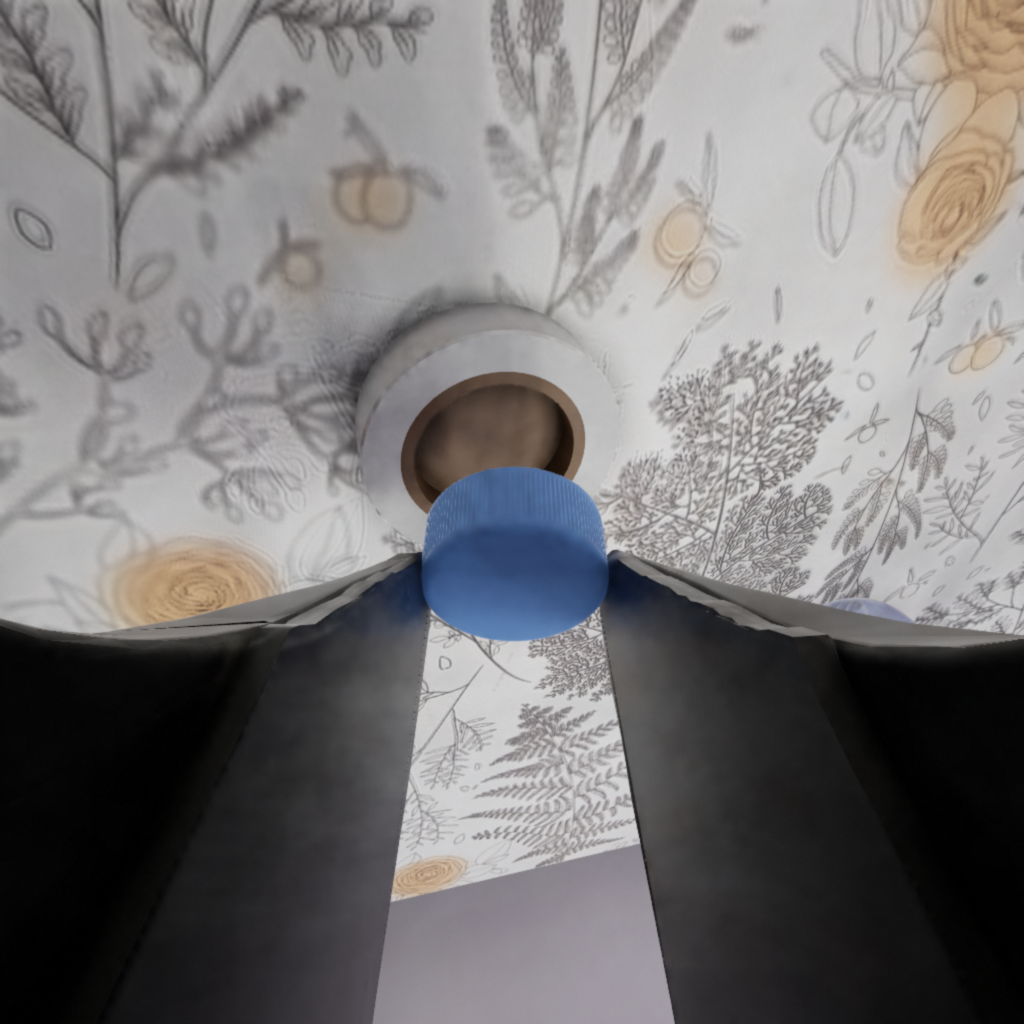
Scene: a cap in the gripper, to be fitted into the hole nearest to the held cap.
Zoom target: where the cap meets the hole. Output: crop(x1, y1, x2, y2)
crop(360, 290, 690, 620)
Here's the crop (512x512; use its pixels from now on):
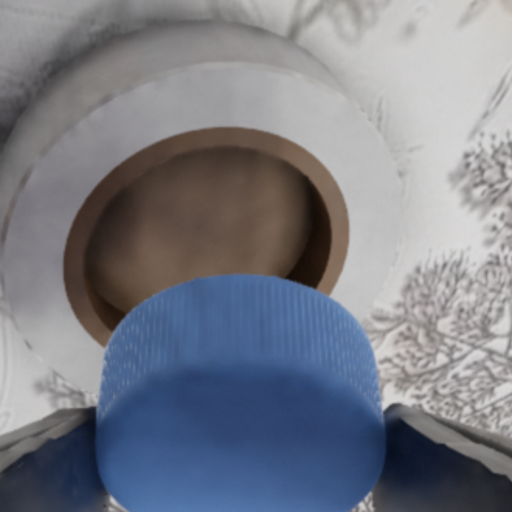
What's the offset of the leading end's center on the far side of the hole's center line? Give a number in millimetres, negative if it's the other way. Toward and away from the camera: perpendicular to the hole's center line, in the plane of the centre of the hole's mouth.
-2
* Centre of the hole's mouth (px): (210, 260)
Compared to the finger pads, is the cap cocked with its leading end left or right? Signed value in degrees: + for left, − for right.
-1
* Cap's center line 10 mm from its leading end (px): (239, 440)
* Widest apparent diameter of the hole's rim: 255 px
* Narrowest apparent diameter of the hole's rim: 204 px
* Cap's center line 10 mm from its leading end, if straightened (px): (261, 433)
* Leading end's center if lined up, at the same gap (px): (259, 381)
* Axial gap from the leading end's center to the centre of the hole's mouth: 26 mm
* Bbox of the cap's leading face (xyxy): [102, 271, 375, 460]
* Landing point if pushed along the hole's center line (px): (192, 253)
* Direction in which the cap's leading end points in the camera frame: [-0.01, -0.71, 0.71]
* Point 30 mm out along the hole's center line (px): (268, 403)
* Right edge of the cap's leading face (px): (373, 348)
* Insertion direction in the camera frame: [-0.25, -0.63, 0.74]
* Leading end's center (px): (238, 375)
